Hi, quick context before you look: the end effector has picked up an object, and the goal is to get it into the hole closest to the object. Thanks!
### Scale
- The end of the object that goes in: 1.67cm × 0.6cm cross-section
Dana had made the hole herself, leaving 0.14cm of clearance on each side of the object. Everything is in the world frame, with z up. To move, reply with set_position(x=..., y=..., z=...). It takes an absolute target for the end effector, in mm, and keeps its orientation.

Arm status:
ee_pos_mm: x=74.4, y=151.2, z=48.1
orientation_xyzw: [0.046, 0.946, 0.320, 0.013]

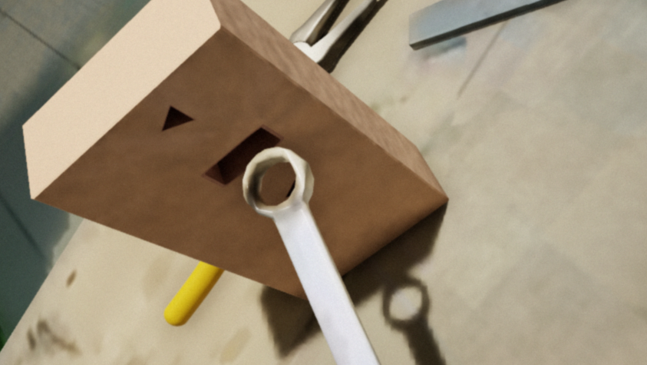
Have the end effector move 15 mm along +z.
set_position(x=74.4, y=151.2, z=63.1)
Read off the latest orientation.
[0.046, 0.946, 0.320, 0.013]
